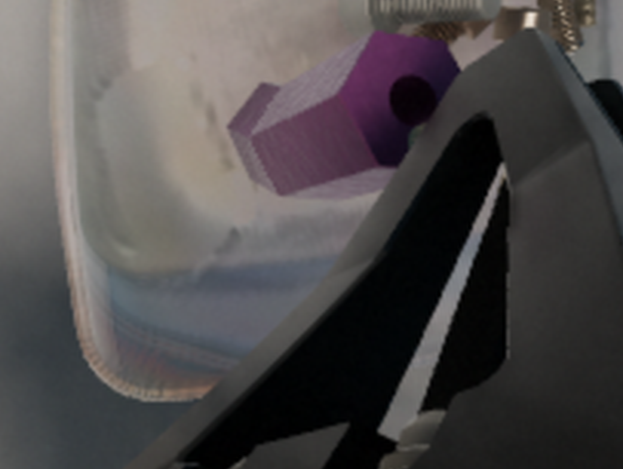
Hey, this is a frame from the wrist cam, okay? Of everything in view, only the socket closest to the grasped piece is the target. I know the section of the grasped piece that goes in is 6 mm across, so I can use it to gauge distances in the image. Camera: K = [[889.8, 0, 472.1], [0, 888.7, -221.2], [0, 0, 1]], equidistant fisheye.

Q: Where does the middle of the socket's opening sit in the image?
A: [413, 100]
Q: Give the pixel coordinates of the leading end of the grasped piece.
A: [421, 145]
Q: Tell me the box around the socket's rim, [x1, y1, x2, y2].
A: [389, 74, 437, 127]
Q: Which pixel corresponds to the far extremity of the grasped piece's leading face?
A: [436, 139]
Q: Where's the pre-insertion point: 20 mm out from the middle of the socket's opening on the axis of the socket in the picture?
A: [486, 68]
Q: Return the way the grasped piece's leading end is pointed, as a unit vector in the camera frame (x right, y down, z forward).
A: [-0.65, 0.46, 0.61]
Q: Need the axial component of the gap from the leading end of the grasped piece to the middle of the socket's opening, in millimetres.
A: 2.6 mm
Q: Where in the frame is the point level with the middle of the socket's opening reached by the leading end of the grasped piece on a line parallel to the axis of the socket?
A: [413, 148]
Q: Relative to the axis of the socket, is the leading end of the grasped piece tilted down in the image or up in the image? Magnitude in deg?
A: Hard to tell from this view: somewhere between 29° up and 6° down. I'd look again from closer, or from another side.
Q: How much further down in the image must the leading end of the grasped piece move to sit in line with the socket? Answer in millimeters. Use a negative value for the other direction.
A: -6.7
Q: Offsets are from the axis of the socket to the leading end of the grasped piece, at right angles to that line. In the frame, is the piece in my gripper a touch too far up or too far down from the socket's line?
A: down
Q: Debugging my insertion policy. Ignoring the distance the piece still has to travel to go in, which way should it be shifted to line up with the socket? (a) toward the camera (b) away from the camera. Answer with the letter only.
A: b
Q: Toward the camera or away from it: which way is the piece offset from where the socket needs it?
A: Toward
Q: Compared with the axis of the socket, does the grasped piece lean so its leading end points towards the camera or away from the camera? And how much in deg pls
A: Hard to tell from this view: probably between 35° towards and 0°. I'd look again from closer, or from another side.
